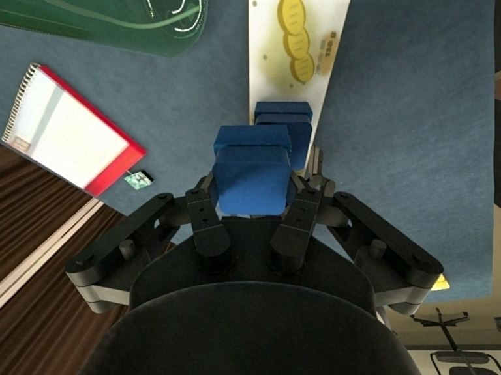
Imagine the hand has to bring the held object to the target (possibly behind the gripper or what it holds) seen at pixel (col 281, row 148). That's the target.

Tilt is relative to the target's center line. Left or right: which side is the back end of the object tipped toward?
Right

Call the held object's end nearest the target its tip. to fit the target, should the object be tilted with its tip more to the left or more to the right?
right

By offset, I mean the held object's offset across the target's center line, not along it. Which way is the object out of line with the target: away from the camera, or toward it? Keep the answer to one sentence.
It is out of line away from the camera.

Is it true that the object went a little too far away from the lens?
Yes

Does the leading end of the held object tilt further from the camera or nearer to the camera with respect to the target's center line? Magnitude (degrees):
0.7° nearer

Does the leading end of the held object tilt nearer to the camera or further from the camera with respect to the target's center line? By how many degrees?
0.7° nearer
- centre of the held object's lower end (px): (253, 154)
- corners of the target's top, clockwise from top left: (253, 121), (314, 122), (303, 171), (254, 169)
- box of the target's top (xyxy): [253, 121, 314, 171]
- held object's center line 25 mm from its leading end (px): (252, 167)
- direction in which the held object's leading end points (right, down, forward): [0.04, -0.67, 0.74]
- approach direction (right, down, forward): [0.10, -0.66, 0.75]
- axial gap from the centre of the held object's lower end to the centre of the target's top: 1.08 cm
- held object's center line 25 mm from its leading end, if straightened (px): (251, 167)
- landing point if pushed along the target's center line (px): (254, 149)
